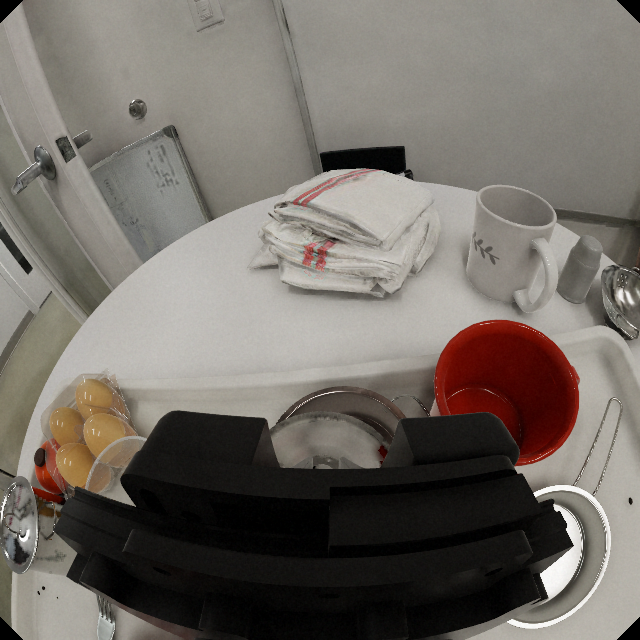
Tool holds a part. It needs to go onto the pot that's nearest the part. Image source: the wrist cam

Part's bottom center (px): [321, 483]
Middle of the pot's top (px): [338, 454]
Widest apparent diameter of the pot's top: 155 px
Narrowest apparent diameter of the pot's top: 143 px
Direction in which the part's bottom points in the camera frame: [0.01, 0.68, 0.73]
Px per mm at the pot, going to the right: 1.6
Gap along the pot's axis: 15 mm
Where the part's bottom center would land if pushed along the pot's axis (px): [326, 486]
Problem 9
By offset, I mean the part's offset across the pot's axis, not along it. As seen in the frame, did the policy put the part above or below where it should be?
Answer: Below
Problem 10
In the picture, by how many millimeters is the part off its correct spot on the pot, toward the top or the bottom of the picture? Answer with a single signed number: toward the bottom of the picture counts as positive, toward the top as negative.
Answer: +21 mm
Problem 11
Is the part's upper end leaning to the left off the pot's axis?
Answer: No
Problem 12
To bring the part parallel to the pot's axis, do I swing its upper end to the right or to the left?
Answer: Left
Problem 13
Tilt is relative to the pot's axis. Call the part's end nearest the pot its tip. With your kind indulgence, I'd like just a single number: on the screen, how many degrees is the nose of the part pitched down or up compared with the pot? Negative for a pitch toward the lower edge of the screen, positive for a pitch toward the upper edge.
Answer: -3°
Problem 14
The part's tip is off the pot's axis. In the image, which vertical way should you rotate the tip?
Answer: Up
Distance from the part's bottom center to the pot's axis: 22 mm
